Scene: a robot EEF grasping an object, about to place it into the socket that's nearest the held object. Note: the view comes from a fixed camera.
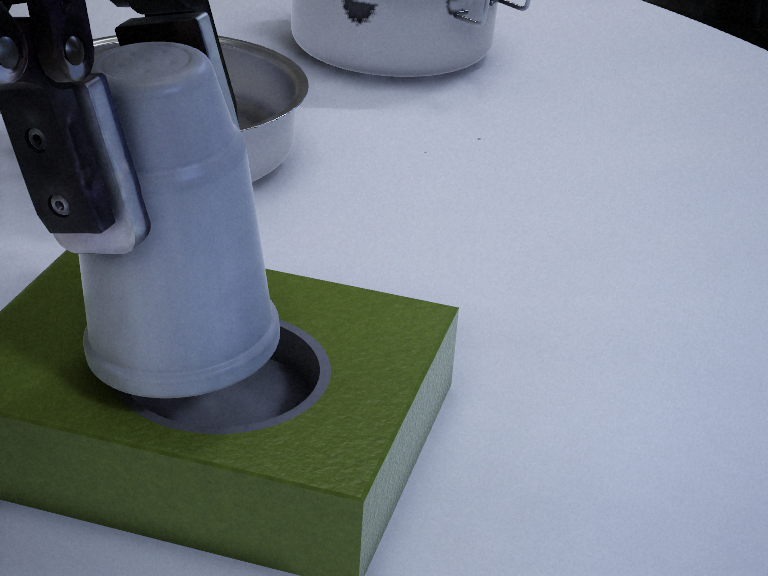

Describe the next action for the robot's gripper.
Swing the object's back end 6 degrees right, pivoting on its lower end. Shift the object 8.9 mm right. Then push it straight in.

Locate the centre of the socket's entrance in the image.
[221, 367]

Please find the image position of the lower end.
[183, 343]

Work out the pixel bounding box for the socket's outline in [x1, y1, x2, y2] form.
[121, 316, 319, 426]

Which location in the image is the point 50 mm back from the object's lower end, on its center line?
[157, 152]

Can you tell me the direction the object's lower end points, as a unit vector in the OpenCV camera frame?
[0.04, 0.85, 0.52]

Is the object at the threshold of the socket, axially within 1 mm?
no

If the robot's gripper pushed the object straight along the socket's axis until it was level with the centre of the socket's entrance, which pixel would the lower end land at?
[184, 369]
